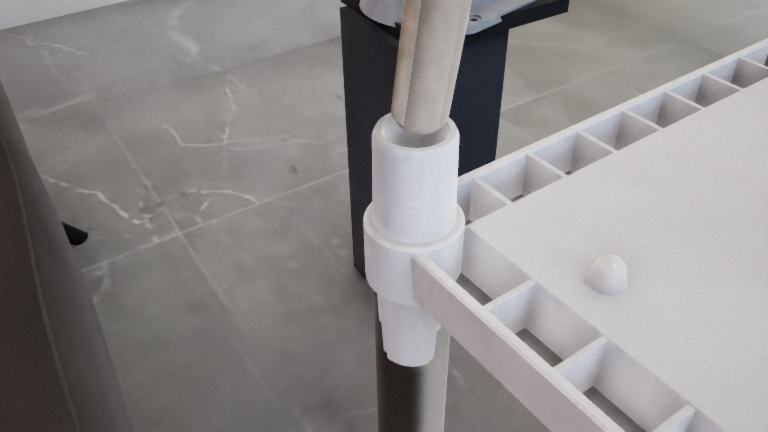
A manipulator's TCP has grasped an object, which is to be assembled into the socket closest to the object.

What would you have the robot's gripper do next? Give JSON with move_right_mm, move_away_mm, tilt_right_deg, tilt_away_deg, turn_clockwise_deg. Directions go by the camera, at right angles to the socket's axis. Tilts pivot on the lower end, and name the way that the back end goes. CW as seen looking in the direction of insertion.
{"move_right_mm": -0.3, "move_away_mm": 0.7, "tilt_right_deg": -6, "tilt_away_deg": 1, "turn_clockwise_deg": 0}

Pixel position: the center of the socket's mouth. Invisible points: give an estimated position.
(415, 128)

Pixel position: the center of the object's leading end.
(417, 121)

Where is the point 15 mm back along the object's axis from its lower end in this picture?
(425, 62)

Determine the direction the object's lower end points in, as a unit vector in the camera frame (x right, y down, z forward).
[-0.09, 0.76, 0.65]

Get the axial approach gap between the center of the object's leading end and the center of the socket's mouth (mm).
2.2 mm

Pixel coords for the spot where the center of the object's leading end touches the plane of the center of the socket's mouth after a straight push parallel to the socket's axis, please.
(416, 130)
